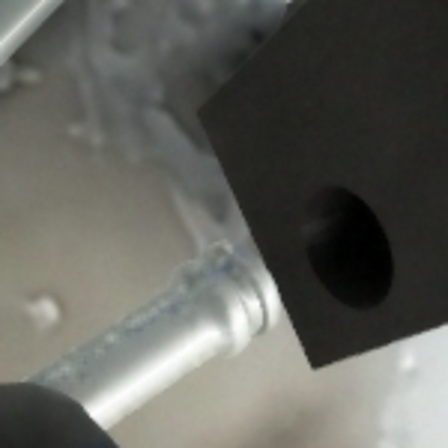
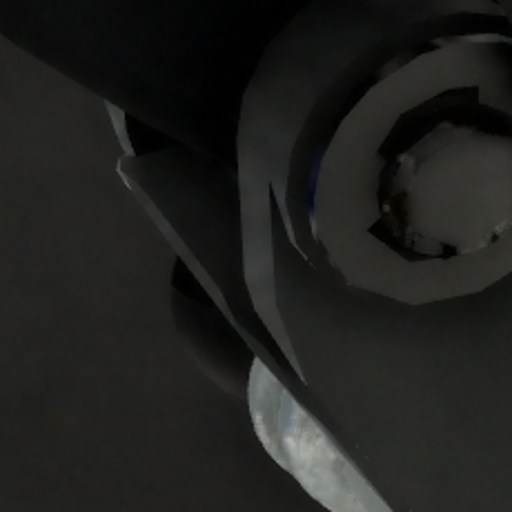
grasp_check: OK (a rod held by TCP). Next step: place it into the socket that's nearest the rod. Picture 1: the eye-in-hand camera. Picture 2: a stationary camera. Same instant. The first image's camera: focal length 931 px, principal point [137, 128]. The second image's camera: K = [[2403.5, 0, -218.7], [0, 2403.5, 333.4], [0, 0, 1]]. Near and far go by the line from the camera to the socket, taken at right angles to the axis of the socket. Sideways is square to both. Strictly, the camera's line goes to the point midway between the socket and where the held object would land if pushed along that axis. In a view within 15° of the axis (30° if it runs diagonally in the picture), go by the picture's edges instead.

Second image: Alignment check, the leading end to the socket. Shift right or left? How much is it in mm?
0 mm

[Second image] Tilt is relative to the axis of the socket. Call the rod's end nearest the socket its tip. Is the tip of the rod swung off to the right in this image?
No.

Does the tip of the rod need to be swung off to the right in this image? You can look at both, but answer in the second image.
Yes.
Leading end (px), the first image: [248, 282]
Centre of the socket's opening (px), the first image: [345, 247]
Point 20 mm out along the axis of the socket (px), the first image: [243, 287]
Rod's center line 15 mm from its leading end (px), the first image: [169, 334]
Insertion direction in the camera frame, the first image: [0.85, -0.23, 0.48]
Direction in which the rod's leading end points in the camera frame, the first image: [0.79, -0.41, 0.46]
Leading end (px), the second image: [341, 378]
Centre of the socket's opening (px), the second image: [299, 288]
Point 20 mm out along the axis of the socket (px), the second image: [350, 381]
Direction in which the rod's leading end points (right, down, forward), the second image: [-0.17, -0.31, 0.94]
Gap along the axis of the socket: 19 mm
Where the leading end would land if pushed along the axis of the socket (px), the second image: [294, 291]
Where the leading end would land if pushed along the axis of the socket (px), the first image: [344, 245]
